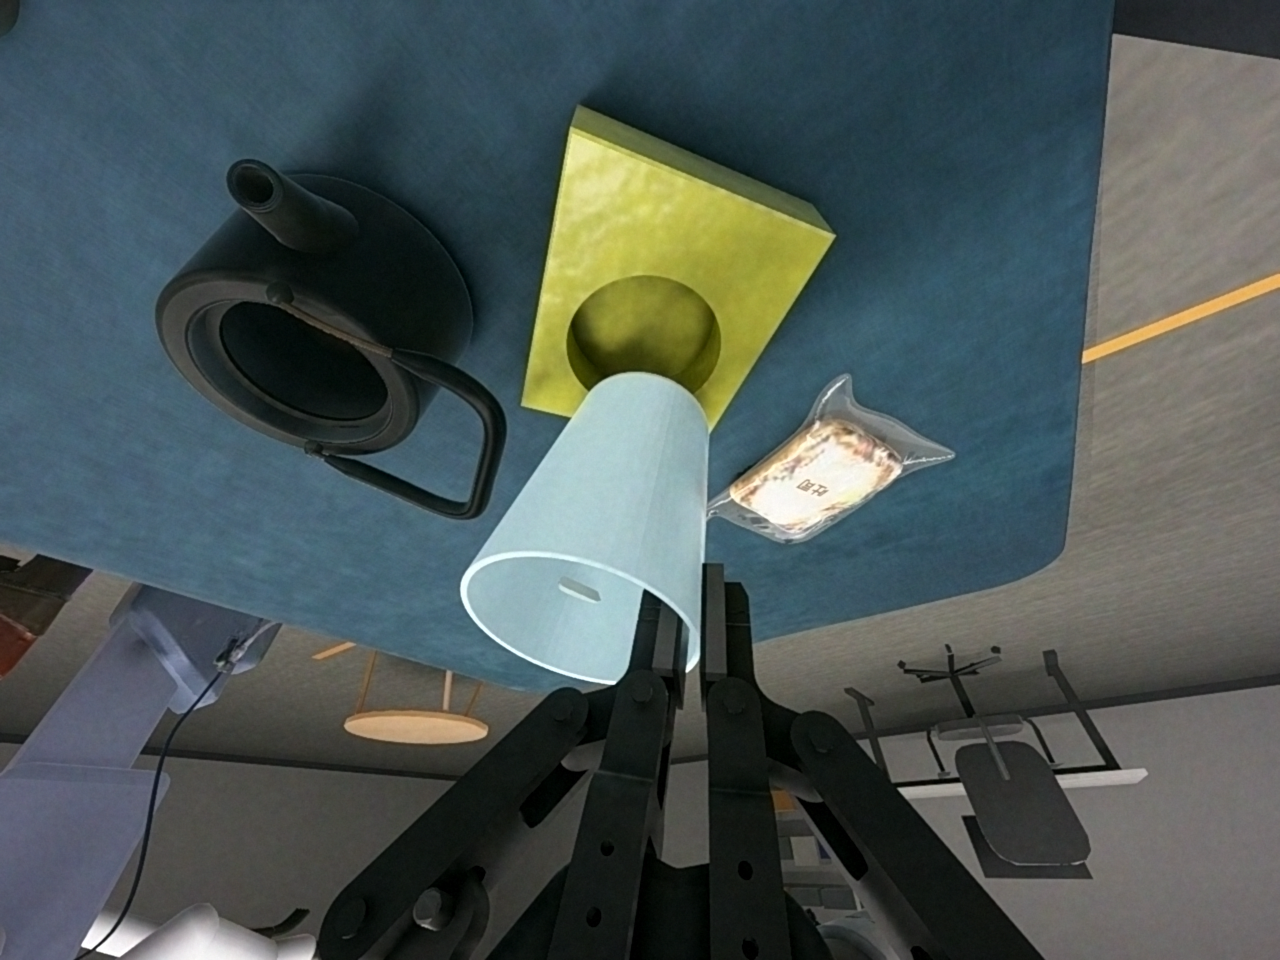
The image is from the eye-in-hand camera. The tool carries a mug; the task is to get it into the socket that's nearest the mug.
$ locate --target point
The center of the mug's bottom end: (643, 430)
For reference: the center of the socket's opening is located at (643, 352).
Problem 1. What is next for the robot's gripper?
Tilt the mug's tail end 13° right and 7° to the far side, pivoting on its leading end. Shift the mug 1.6 mm right and 35.6 mm to the near side. Then push it straight in.
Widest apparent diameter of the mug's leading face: 131 px
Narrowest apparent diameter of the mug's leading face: 104 px
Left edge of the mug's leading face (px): (581, 424)
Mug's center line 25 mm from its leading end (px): (632, 463)
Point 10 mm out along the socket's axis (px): (644, 365)
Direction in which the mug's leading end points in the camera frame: [0.20, -0.67, 0.71]
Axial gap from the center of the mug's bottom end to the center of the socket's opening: 11.4 mm
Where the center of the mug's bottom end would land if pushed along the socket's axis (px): (643, 414)
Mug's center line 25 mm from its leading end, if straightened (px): (645, 469)
